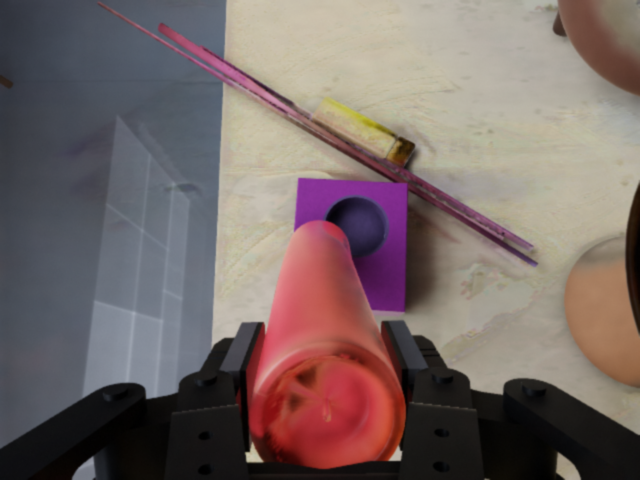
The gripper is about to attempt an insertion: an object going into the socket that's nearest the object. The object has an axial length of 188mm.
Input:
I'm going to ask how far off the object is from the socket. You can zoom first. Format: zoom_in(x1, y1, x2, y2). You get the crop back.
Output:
zoom_in(140, 30, 460, 350)
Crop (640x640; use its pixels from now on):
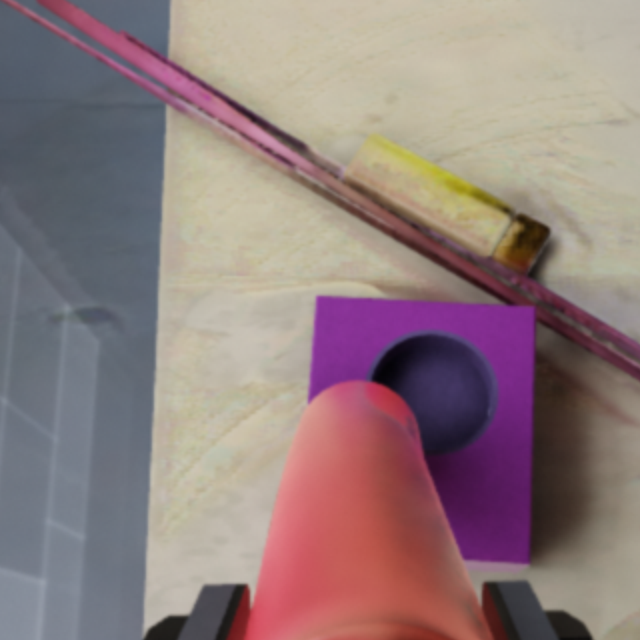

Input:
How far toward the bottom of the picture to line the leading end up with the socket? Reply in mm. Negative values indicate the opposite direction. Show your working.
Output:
Leading end at (358, 439), socket at (431, 391)
Gap along the axis ≈ 8.5 mm
Pushed straight in, it lands at (359, 445)
Its miss has a component of 53.2 px toward the bottom of the picture
Scale that way ≈ 3.09 px/mm
Offset = 53.2 / 3.09 = 17.2 mm
So: -17.2

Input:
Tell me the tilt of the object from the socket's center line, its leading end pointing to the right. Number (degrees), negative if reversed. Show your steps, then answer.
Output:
Leading end at (358, 439)
50 mm back along its center line: (361, 479)
If it were straight, that would be at (352, 397)
The difference has a component of 8.4 px to the right
At about 3.93 px/mm, that's 8.4 / 3.93 = 2.1 mm
Its top leans asin(2.1 / 50) = 2° that way, so its leading end points to the left
So: -2

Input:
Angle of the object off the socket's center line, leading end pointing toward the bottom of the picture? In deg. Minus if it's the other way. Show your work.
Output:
Leading end at (358, 439)
50 mm back along its center line: (361, 479)
If it were straight, that would be at (352, 397)
The difference has a component of 78.2 px toward the bottom of the picture
At about 3.84 px/mm, that's 78.2 / 3.84 = 20.4 mm
Its top leans asin(20.4 / 50) = 24° that way, so its leading end points toward the top of the picture
So: -24
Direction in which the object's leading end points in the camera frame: [-0.02, -0.18, 0.98]
